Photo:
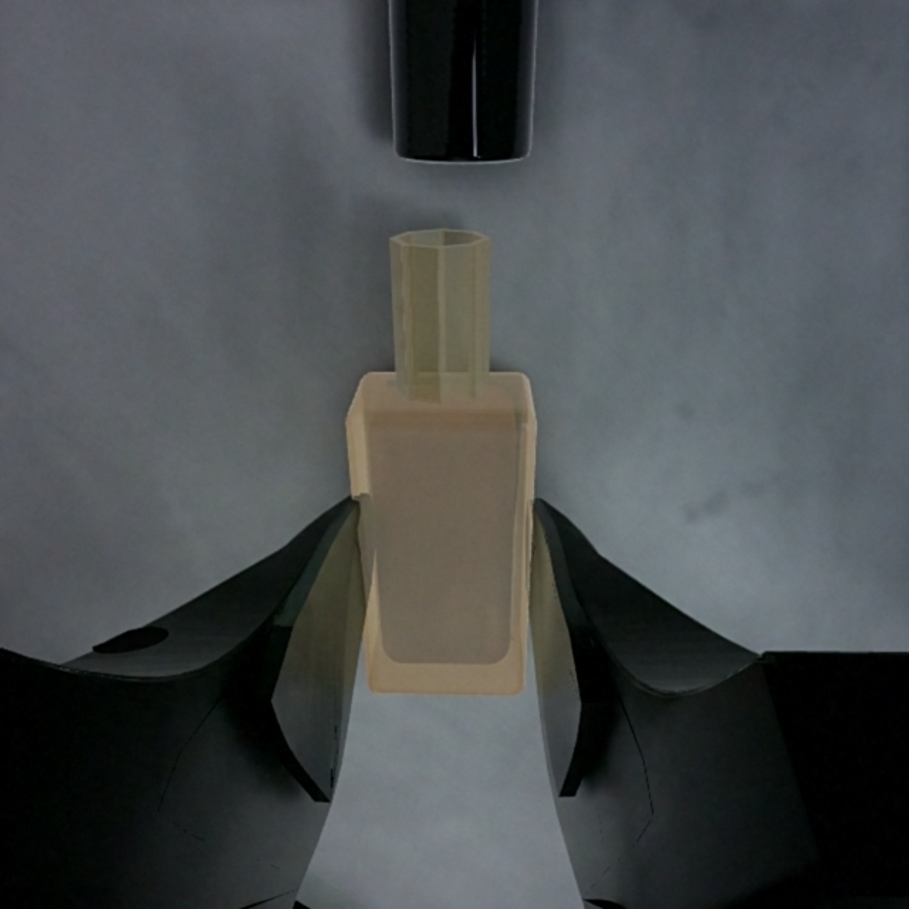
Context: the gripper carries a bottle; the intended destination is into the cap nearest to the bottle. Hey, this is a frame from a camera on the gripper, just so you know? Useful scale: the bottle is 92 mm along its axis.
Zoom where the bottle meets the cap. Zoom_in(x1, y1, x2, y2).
zoom_in(190, 80, 630, 520)
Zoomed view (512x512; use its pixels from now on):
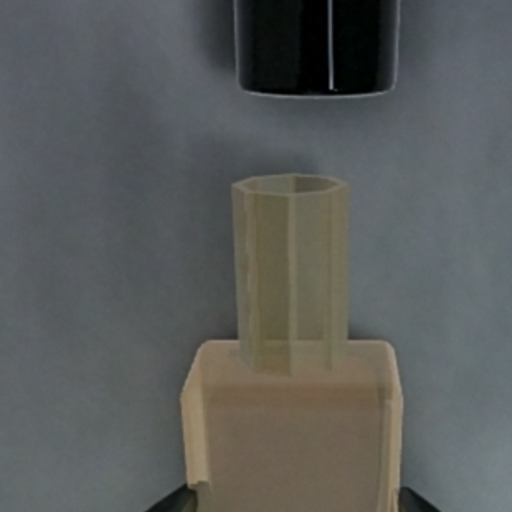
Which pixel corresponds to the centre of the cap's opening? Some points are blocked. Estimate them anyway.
(316, 90)
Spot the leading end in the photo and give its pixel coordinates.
(290, 184)
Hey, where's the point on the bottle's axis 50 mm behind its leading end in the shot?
(295, 488)
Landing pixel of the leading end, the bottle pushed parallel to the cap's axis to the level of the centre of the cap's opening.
(289, 90)
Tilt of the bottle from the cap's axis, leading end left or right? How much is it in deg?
Left, 1°
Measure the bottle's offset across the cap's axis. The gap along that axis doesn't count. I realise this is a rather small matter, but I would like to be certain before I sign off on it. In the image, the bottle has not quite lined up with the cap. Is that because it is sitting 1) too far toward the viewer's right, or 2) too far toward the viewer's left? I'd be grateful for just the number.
2
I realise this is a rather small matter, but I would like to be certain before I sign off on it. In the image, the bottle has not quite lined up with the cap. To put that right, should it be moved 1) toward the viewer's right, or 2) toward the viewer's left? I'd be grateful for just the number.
1
